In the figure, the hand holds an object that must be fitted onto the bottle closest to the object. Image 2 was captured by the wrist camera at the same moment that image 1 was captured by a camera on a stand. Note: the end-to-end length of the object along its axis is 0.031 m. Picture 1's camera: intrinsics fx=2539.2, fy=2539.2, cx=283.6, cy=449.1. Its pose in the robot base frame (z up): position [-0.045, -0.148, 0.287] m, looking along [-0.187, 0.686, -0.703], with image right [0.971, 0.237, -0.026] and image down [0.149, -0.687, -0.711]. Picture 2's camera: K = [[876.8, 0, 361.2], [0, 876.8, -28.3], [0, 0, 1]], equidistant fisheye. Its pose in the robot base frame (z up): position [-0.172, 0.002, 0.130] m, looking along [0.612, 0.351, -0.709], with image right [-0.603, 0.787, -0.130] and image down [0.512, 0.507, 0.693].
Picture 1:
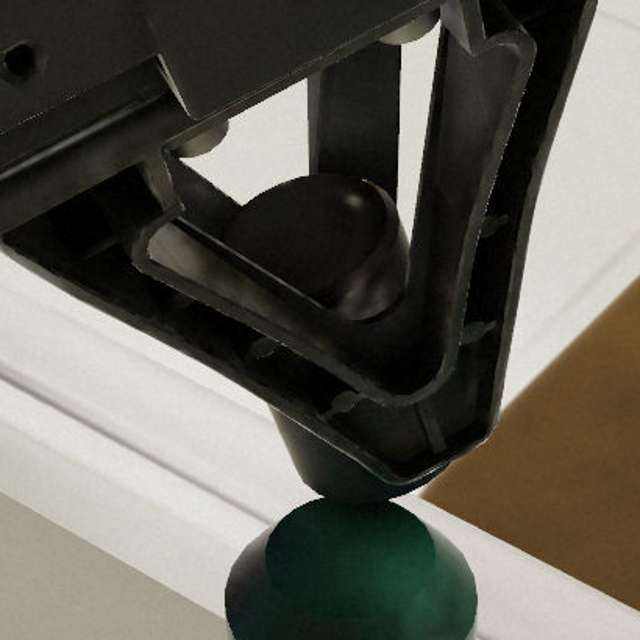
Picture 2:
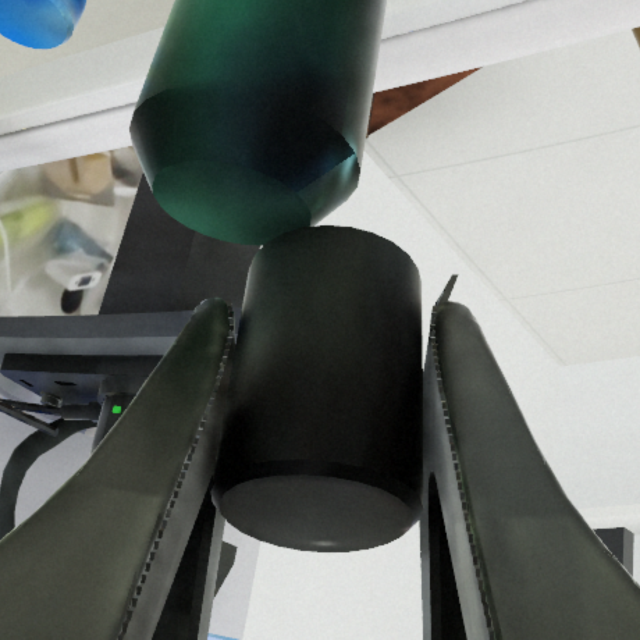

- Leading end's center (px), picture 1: [380, 433]
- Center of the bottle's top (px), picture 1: [350, 555]
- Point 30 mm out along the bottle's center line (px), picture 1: [347, 355]
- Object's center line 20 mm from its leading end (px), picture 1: [331, 310]
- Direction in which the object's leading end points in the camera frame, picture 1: [0.29, 0.66, 0.69]
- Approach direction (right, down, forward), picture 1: [0.03, 0.71, 0.70]
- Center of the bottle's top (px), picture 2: [230, 206]
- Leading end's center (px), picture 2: [334, 284]
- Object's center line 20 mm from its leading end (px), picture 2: [323, 423]
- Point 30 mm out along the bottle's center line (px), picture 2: [170, 452]
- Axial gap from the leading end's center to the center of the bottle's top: 4 mm
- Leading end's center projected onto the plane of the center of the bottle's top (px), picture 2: [339, 257]
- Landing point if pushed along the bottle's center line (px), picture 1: [380, 456]

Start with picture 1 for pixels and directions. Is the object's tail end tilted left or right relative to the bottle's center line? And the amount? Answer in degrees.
16° left

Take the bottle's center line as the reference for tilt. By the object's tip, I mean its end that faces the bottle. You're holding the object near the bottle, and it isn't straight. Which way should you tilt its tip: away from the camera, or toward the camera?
toward

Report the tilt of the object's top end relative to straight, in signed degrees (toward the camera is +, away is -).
+2°

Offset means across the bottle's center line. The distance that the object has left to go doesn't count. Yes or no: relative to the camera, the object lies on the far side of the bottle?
Yes

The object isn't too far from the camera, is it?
Yes, it is.

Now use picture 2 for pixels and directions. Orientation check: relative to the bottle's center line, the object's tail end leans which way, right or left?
Right

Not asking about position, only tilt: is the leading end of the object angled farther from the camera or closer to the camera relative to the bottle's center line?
Farther
